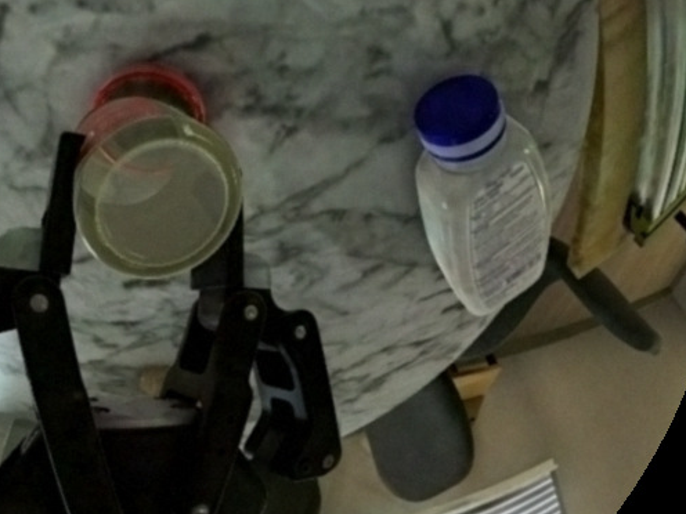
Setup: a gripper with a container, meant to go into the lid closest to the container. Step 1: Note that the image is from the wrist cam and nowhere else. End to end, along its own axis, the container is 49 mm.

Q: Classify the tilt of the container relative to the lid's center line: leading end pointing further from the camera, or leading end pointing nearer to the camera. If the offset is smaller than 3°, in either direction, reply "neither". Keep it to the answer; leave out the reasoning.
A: Further
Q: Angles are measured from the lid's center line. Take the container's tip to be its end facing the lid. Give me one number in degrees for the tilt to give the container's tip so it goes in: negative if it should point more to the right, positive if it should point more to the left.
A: -16°
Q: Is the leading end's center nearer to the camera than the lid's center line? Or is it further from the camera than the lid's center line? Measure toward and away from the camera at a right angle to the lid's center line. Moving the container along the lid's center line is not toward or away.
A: Further
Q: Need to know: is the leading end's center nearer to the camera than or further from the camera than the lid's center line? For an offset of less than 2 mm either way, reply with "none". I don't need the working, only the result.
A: Further
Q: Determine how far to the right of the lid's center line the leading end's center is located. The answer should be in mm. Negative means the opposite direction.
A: -4.2
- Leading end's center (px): (126, 153)
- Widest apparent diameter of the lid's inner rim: 104 px
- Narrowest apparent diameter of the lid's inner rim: 93 px
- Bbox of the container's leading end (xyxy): [69, 97, 179, 204]
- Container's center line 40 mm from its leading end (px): (155, 195)
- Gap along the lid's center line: 14.0 mm
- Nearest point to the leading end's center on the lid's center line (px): (141, 144)
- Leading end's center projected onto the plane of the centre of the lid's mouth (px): (132, 135)
